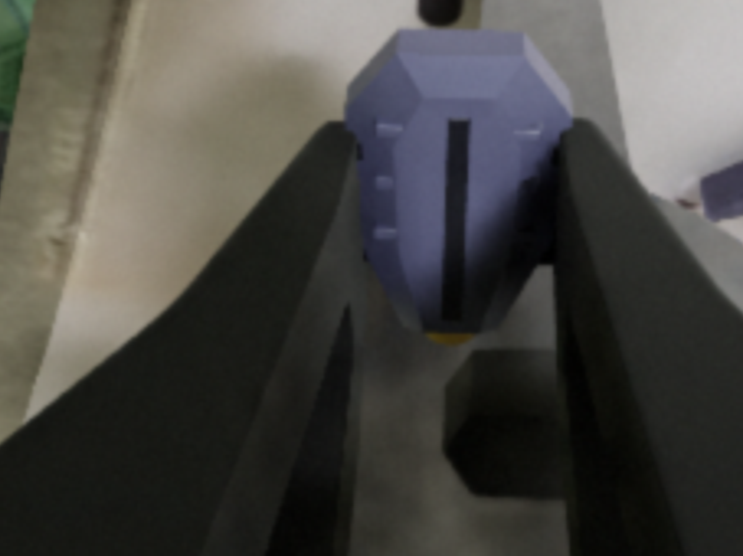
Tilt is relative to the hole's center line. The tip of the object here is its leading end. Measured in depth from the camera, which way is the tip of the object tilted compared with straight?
Toward the camera
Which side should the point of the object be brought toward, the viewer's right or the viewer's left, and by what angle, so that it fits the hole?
The viewer's left, 2°
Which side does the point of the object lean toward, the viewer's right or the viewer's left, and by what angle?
The viewer's right, 2°
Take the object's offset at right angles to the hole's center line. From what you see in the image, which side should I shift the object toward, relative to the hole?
The right
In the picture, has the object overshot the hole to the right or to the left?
It has overshot to the left.
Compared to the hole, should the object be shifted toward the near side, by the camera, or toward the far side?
Toward the far side, 1 mm.
